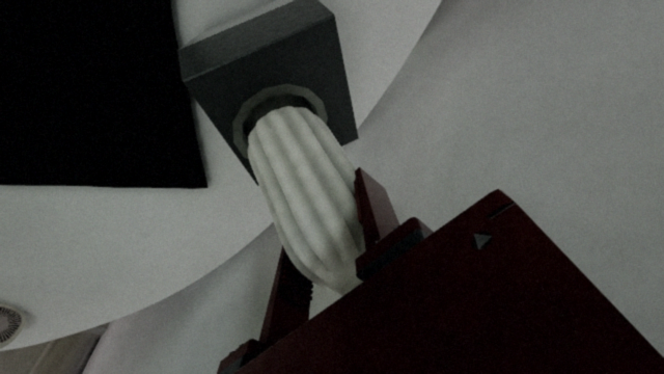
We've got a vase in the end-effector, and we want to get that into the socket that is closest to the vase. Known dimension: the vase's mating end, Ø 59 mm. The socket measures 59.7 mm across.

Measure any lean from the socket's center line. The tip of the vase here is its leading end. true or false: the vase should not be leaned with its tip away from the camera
false
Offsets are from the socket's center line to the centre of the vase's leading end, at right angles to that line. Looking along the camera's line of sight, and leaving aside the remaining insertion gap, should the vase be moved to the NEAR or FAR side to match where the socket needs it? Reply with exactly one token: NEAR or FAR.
FAR
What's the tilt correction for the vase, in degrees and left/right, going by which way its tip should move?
2° right
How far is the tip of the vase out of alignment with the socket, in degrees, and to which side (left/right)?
2 degrees, left
